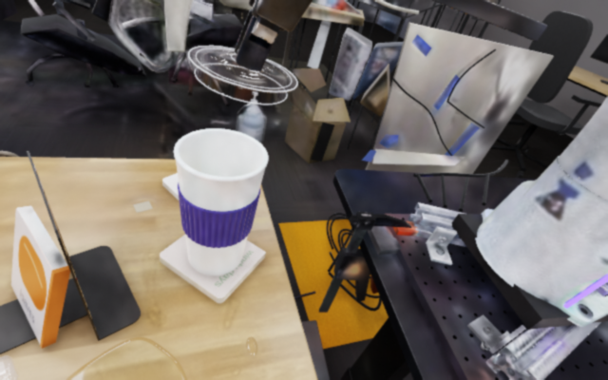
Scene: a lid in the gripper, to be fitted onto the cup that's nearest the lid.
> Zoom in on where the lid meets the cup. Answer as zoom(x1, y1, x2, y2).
zoom(160, 40, 370, 250)
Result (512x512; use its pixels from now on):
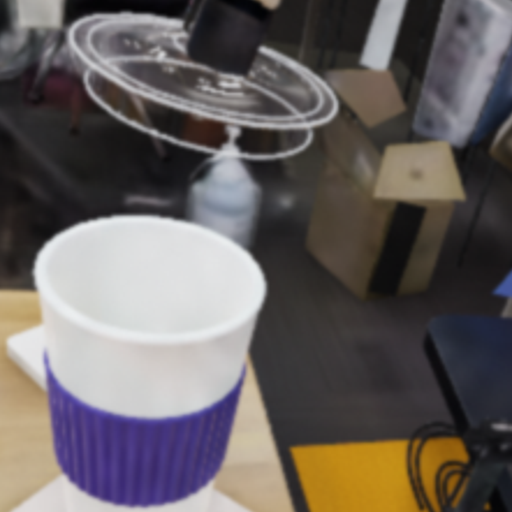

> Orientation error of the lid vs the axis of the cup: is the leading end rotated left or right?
left

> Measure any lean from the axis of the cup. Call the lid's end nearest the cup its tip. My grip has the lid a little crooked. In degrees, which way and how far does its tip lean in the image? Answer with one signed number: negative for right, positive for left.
5°

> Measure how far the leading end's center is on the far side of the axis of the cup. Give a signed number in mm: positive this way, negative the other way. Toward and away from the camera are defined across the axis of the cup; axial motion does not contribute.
12.3

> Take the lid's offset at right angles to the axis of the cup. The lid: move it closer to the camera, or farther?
Closer

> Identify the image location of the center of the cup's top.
(154, 271)

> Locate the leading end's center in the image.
(202, 105)

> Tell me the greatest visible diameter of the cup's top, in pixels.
232 px

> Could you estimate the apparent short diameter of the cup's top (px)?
123 px

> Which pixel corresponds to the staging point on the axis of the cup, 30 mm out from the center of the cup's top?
(159, 204)

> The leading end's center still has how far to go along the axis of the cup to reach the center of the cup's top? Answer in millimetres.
65.7 mm

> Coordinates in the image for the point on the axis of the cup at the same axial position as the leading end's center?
(165, 113)

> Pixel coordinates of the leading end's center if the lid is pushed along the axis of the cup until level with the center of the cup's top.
(187, 258)
